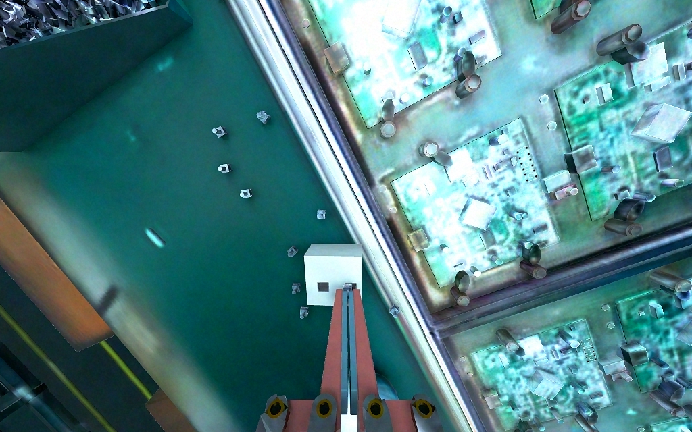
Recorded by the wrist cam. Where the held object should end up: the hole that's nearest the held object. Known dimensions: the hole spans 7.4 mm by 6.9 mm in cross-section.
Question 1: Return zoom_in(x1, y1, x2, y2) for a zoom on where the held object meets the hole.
zoom_in(300, 250, 400, 350)
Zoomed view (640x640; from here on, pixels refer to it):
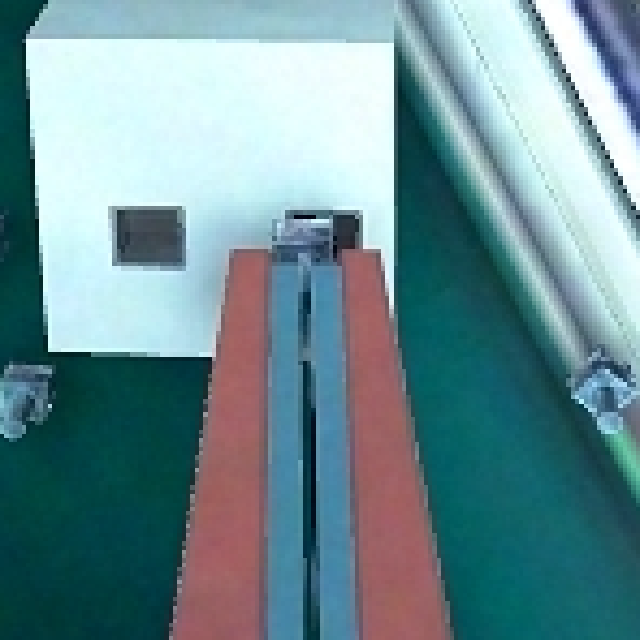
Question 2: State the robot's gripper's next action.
Swing the held object's rear end 4 deg left and 11 deg to the near side, pivoting on its leading end. Roll it 5 deg clockwise, as seen from its rear end. Move the held object 2.1 mm right and 2.4 mm to the far side. Then push it straight in.
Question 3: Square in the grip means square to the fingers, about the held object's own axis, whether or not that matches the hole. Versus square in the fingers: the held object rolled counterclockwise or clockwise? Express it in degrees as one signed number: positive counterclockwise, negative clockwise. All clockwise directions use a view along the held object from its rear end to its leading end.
7
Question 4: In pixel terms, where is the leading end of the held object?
[306, 230]
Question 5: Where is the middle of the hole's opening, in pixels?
[324, 241]
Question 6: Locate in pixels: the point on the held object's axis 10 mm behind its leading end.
[305, 297]
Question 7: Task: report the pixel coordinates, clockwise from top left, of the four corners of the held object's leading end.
[275, 214], [333, 209], [338, 245], [281, 250]
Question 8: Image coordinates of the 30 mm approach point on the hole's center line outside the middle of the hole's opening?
[306, 422]
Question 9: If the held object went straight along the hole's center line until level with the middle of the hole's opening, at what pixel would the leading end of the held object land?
[307, 220]
